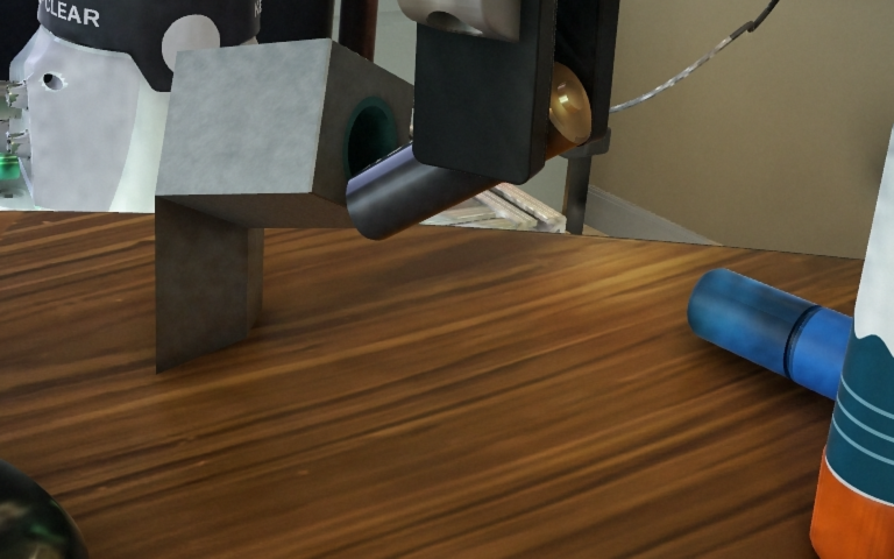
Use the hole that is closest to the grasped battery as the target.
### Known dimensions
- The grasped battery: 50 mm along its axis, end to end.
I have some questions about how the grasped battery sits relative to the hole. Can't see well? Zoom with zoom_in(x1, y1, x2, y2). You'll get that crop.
zoom_in(180, 0, 600, 420)
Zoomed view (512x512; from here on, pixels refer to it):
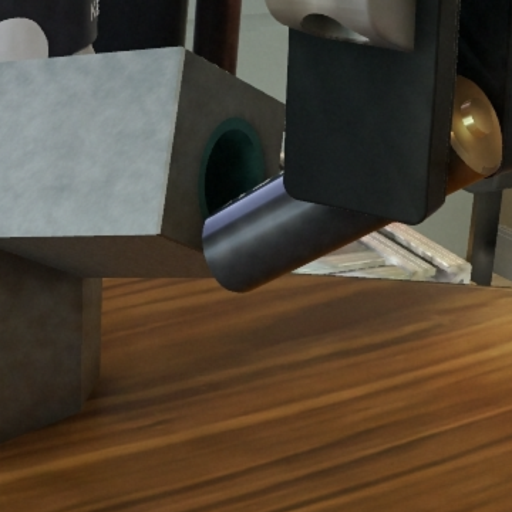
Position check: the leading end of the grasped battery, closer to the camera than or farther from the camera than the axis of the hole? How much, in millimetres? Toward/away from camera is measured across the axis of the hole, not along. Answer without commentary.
8.3 mm closer
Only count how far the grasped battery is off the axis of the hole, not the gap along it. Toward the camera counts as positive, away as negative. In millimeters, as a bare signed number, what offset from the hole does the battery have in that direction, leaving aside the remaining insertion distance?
8.3
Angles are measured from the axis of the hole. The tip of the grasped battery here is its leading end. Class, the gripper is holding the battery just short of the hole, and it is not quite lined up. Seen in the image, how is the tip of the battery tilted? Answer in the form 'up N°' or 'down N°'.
down 22°
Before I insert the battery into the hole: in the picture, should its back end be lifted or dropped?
Dropped
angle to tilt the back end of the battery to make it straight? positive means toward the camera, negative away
-6°
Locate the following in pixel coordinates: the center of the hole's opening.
[231, 178]
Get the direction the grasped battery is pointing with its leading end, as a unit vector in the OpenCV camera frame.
[-0.71, 0.35, 0.61]
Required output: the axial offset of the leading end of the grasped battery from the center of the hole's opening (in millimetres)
5.2
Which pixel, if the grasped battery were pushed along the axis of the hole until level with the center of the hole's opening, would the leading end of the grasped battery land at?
[202, 252]
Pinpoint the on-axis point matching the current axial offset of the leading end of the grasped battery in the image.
[259, 177]
